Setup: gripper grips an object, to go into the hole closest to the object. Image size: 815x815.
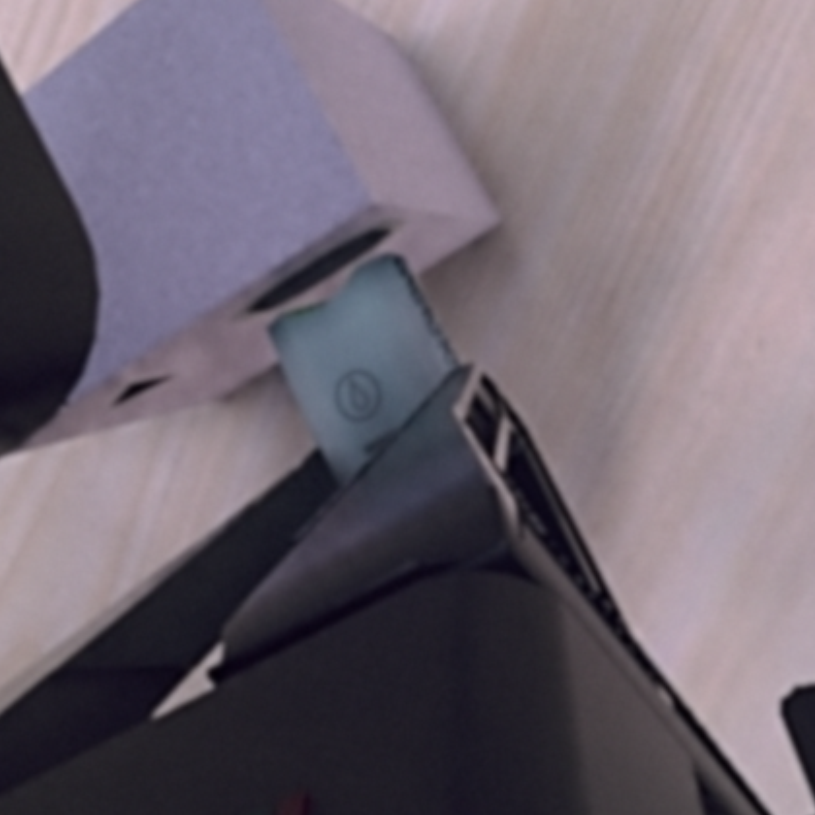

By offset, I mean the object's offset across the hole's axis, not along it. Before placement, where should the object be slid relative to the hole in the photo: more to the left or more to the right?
It should be slid more to the left.
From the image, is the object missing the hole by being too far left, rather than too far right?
No
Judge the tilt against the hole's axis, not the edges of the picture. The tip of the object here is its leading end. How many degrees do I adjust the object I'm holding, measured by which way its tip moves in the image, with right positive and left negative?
-2°
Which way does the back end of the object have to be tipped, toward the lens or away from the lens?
Away from the lens
